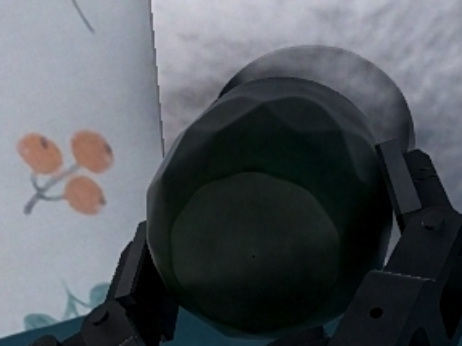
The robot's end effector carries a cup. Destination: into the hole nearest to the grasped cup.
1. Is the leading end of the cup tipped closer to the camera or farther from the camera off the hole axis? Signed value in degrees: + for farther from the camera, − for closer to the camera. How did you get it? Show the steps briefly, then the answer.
Leading end at (282, 182)
50 mm back along its center line: (263, 229)
If it were straight, that would be at (276, 256)
The difference has a component of 24.7 px closer to the camera
At about 2.9 px/mm, that's 24.7 / 2.9 = 8.5 mm
Its rear end leans asin(8.5 / 50) = 10° that way, so its leading end points farther from the camera
Final answer: 10
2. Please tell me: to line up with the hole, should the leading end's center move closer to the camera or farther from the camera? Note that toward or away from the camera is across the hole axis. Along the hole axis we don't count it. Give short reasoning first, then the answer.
Leading end at (282, 182), hole at (308, 152)
Gap along the axis ≈ 9.5 mm
Pushed straight in, it lands at (283, 172)
Its miss has a component of 20.6 px farther from the camera
Scale that way ≈ 2.35 px/mm
Offset = 20.6 / 2.35 = 8.8 mm
Final answer: closer
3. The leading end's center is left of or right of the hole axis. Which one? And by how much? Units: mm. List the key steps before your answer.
Leading end at (282, 182), hole at (308, 152)
Gap along the axis ≈ 9.5 mm
Pushed straight in, it lands at (283, 172)
Its miss has a component of 25.3 px left
Scale that way ≈ 2.55 px/mm
Offset = 25.3 / 2.55 = 9.9 mm
Final answer: 9.9 mm left
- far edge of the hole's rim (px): (305, 240)
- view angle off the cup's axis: 17 deg
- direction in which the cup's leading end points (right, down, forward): [0.12, -0.34, 0.93]
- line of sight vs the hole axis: 22 deg
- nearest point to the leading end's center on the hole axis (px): (309, 162)
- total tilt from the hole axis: 11 deg
